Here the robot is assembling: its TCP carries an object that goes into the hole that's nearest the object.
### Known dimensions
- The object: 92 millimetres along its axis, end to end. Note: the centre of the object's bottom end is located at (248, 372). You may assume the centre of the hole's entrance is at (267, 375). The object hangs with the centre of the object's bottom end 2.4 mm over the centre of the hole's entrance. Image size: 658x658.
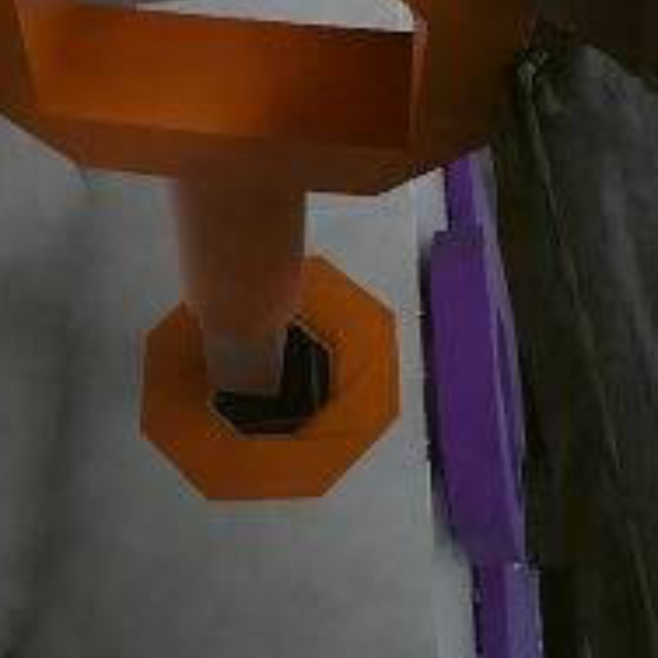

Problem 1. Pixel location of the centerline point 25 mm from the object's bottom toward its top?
(243, 273)
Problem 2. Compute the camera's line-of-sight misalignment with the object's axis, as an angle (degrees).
24
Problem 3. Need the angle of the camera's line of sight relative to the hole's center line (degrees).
25
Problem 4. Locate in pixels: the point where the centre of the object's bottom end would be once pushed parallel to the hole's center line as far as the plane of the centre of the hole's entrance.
(254, 379)
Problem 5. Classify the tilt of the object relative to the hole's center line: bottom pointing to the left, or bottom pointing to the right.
left
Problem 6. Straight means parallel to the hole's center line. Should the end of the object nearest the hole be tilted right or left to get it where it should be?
right
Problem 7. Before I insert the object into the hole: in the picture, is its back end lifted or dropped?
Lifted
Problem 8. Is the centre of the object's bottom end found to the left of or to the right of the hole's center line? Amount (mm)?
2 mm left
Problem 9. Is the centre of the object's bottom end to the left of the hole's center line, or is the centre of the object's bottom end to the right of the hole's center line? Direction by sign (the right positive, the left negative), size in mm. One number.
-2
